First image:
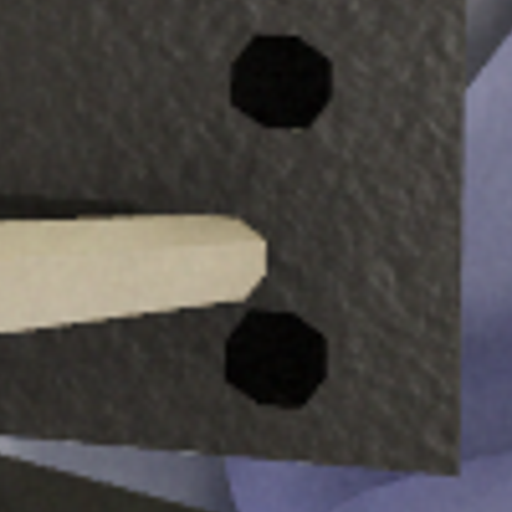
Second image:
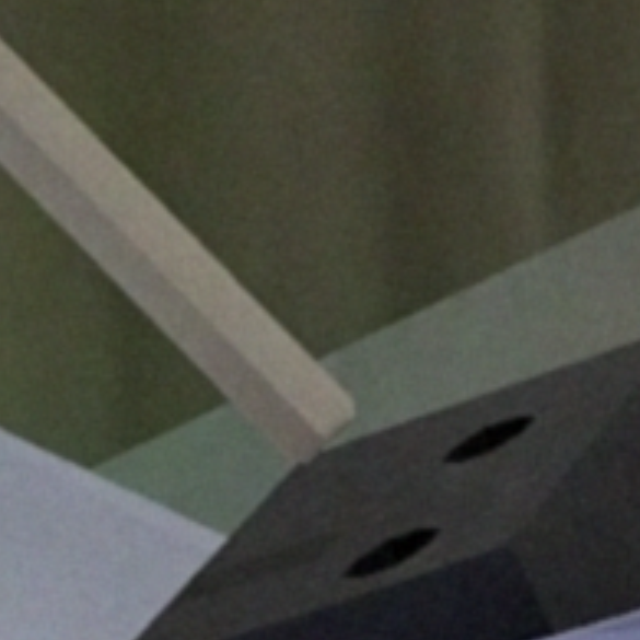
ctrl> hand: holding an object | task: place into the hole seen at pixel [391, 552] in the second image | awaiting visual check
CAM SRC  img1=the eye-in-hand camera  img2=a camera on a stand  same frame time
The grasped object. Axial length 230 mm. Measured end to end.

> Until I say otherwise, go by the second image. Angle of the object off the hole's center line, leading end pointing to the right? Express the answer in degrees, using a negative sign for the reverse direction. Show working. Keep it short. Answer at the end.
Leading end at (330, 439)
20 mm back along its center line: (139, 243)
If it were straight, that would be at (210, 196)
The difference has a component of 85.0 px to the left
At about 13.81 px/mm, that's 85.0 / 13.81 = 6.2 mm
Its rear end leans asin(6.2 / 20) = 18° that way, so its leading end points to the right
So: 18
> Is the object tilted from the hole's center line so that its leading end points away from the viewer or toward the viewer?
Toward
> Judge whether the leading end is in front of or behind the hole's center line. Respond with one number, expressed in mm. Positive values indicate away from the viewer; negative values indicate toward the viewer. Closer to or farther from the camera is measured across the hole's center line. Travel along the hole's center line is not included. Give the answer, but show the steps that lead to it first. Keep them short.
The second image: leading end at (330, 439), hole at (391, 552)
The first image: leading end at (226, 256), hole at (275, 358)
Let g be the gap along the axis, d the offset away from the second image's camera, and s the offset to the right in the second image
s ≈ -0.4 mm
In the second image it looks 9.4 mm out along the axis: 0.97 g + 0.24 d = 9.4
In the first image it looks -6.6 mm out along the axis: 0.24 g - 0.86 d + 0.45 s = -6.6
Solving: g = 7.3 mm, d = 9.5 mm
So: 9.5
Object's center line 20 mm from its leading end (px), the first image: (160, 262)
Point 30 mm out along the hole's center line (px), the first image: (378, 431)
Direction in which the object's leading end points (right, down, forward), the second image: [0.70, 0.71, -0.06]
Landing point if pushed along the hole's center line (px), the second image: (373, 526)
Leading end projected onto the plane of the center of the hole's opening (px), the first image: (206, 244)
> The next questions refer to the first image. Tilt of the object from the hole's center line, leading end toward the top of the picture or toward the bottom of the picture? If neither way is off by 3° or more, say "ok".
Down
